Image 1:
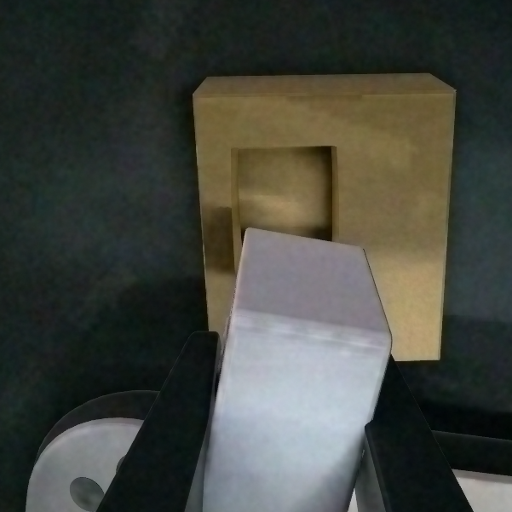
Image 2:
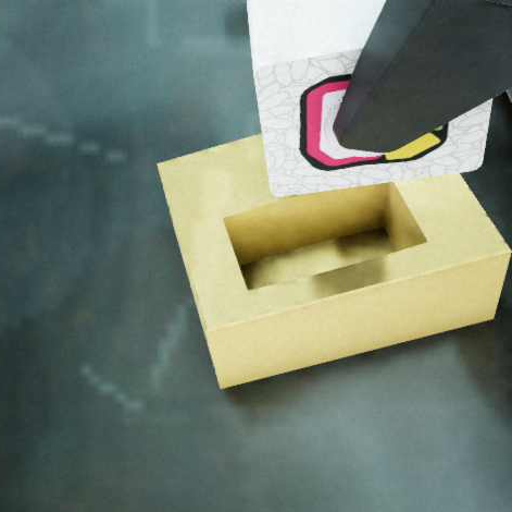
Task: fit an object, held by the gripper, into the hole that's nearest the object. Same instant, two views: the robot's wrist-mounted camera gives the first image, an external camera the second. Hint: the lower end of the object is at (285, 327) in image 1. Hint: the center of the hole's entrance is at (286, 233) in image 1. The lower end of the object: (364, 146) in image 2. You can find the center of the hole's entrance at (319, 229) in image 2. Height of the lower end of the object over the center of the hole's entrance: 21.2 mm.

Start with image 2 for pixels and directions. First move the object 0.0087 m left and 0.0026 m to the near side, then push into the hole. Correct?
No. Turn the object 12° counterclockwise, as seen from its tail end. Then make that move, and guide it straight in.
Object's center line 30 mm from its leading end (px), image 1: (286, 446)
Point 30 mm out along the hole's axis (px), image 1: (286, 307)
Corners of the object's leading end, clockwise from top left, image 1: (246, 223), (362, 244), (319, 420), (212, 405)
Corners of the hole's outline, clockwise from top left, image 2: (221, 216), (386, 170), (429, 243), (248, 292)
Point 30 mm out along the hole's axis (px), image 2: (315, 123)
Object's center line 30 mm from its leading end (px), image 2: (364, 10)
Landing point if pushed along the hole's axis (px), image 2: (362, 219)
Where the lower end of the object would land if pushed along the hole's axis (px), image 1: (285, 273)
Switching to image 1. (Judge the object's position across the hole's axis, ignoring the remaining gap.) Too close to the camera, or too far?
Too far.
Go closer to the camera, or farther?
Closer.
